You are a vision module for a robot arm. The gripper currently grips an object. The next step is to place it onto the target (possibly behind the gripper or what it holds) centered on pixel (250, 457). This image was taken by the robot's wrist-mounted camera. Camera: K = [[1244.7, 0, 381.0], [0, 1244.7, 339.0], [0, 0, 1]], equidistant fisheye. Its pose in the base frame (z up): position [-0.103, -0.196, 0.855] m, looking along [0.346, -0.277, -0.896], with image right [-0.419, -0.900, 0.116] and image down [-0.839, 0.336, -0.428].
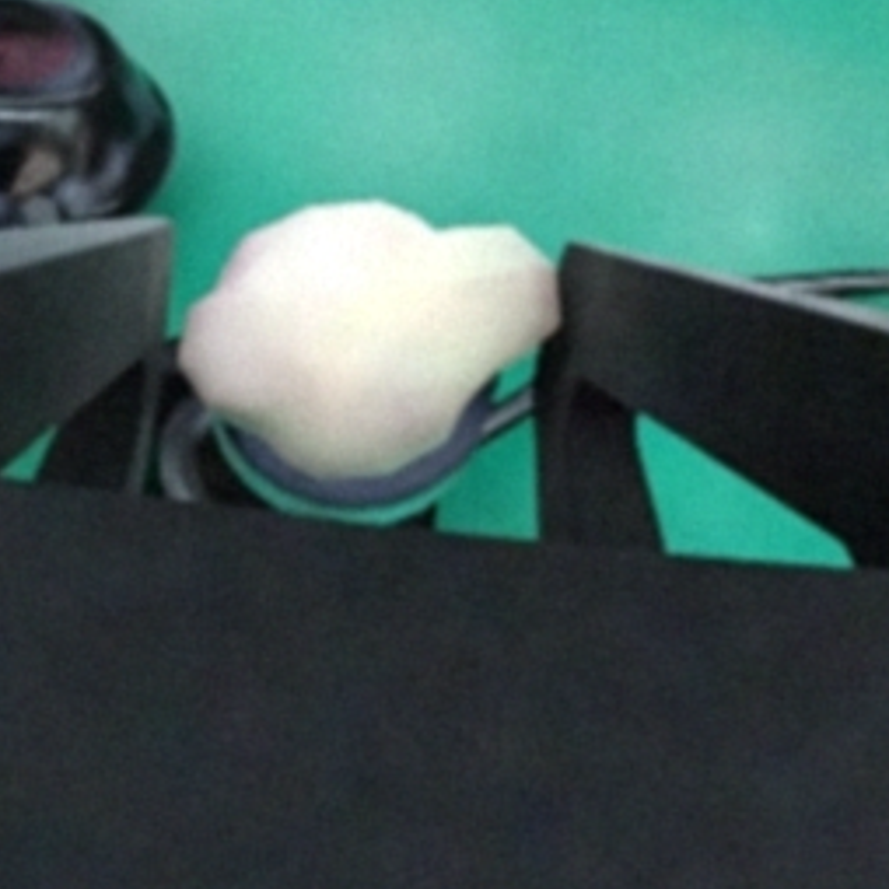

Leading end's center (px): (348, 391)
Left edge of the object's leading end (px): (209, 371)
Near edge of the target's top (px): (236, 548)
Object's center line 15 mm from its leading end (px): (365, 319)
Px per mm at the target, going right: 10.2
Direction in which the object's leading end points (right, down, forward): [-0.11, 0.41, 0.90]
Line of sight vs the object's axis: 23°
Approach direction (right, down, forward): [-0.12, 0.43, 0.90]
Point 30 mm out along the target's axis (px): (258, 322)
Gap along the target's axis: 13.4 mm
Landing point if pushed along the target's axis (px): (335, 444)
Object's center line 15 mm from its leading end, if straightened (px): (365, 316)

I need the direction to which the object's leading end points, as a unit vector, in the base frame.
[0.01, -0.01, -1.00]

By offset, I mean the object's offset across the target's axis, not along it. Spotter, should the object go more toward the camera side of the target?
Yes

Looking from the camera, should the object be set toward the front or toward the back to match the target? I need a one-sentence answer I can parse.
It should be set toward the front.

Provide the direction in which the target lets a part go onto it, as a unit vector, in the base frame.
[0.00, 0.00, -1.00]

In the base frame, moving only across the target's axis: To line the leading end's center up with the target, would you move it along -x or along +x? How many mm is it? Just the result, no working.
+x, 1.9 mm

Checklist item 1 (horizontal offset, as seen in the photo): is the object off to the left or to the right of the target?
Right
